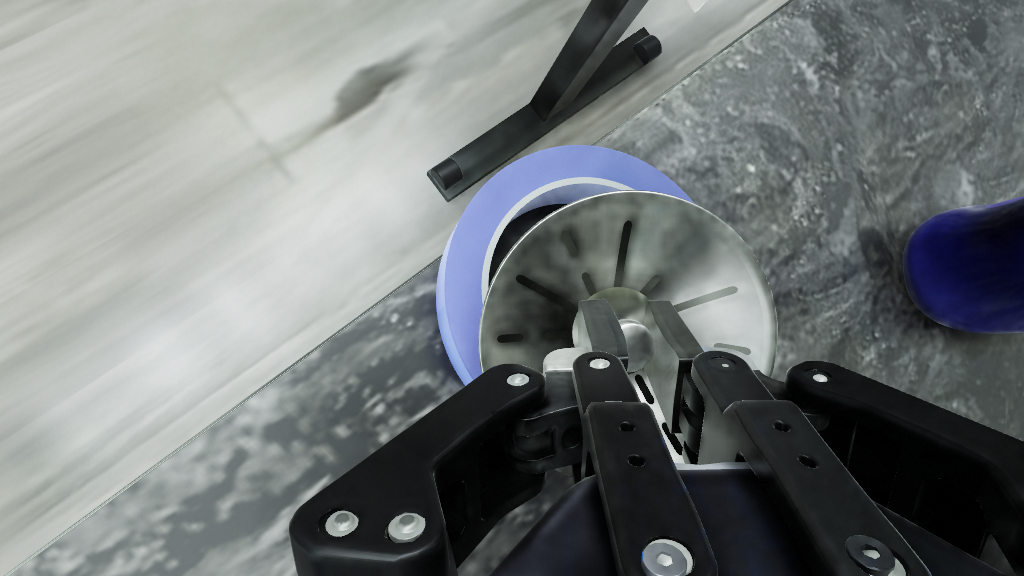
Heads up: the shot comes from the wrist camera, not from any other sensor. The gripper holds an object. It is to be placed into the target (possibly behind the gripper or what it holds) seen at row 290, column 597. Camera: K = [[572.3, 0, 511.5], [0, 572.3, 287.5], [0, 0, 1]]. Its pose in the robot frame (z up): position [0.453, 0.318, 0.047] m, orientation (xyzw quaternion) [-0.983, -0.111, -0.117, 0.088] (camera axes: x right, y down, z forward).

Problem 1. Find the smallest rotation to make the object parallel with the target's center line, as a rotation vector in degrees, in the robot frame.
[-18, 9, 0]
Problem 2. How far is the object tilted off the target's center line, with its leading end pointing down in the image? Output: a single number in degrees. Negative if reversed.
-11
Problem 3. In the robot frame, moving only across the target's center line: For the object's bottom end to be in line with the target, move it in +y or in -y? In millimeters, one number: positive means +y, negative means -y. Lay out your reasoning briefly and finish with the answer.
Move down in the image ≈ -14.2 mm, along [0.46, -0.89, 0.00]
Move away from the camera ≈ 4.9 mm, along [0.89, 0.46, 0.00]
y: -14.2 × -0.89 + 4.9 × 0.46 = 14.9 mm
Answer: +14.9
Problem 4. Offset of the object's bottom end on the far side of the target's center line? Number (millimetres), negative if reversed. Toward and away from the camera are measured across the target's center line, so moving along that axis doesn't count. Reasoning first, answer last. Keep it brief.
Leading end at [616, 330], target at [597, 290]
Gap along the axis ≈ 16.9 mm
Pushed straight in, it lands at [595, 334]
Its miss has a component of 13.2 px toward the camera
Scale that way ≈ 2.71 px/mm
Offset = 13.2 / 2.71 = 4.9 mm
Answer: -4.9
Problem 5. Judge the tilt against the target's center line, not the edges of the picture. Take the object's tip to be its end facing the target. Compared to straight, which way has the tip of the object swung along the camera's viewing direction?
Away from the camera
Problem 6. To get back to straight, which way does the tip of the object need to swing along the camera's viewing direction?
Toward the camera
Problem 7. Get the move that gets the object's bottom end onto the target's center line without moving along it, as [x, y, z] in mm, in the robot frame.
[-2.2, 14.8, 0.0]
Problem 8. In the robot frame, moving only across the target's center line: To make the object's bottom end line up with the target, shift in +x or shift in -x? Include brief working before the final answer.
Move down in the image ≈ -14.2 mm, along [0.46, -0.89, 0.00]
Move away from the camera ≈ 4.9 mm, along [0.89, 0.46, 0.00]
x: -14.2 × 0.46 + 4.9 × 0.89 = -2.2 mm
Answer: -x
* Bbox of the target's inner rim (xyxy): [488, 183, 695, 403]
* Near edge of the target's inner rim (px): [491, 317]
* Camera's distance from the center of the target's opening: 19.8 cm
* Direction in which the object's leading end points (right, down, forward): [-0.03, -0.12, 0.99]
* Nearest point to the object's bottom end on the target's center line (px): [618, 283]
